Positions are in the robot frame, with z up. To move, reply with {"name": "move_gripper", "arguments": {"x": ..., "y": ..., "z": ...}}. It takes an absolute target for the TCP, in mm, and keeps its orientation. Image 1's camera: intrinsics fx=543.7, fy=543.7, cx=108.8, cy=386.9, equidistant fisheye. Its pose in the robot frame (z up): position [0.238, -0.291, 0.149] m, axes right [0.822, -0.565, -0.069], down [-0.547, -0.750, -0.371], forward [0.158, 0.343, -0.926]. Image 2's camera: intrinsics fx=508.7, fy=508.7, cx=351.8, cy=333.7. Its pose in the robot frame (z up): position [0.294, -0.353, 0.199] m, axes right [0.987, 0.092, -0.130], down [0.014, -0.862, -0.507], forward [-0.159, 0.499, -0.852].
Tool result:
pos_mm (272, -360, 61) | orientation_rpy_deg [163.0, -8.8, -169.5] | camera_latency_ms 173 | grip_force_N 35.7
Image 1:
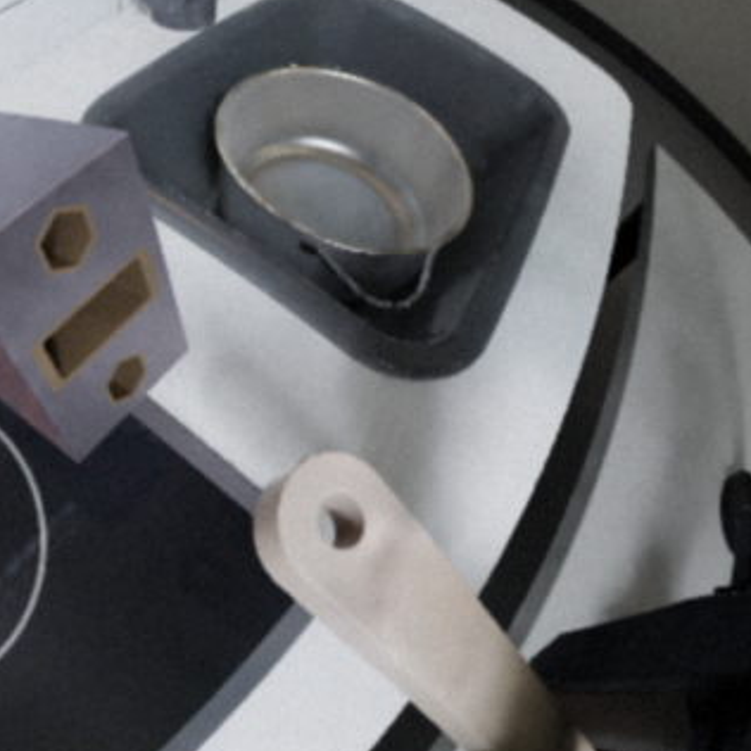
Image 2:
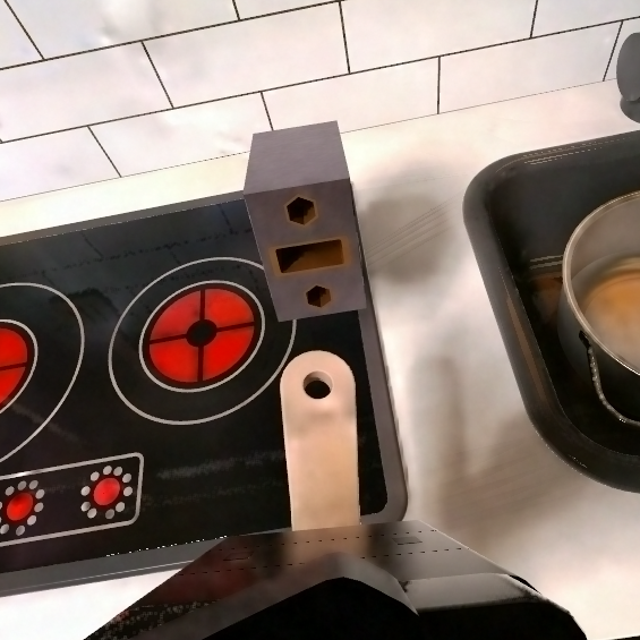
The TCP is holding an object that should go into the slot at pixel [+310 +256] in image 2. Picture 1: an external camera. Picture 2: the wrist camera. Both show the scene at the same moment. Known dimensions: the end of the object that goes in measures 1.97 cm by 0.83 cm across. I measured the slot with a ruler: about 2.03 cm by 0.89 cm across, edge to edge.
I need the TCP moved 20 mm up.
{"name": "move_gripper", "arguments": {"x": 272, "y": -360, "z": 81}}

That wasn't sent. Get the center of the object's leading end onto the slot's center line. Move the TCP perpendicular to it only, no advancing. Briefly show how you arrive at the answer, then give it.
Now at (272, -360, 61)
Move by (1, 4, 11)
x: 272 + 1 = 273
y: -360 + 4 = -356
z: 61 + 11 = 72
Answer: {"name": "move_gripper", "arguments": {"x": 273, "y": -356, "z": 72}}
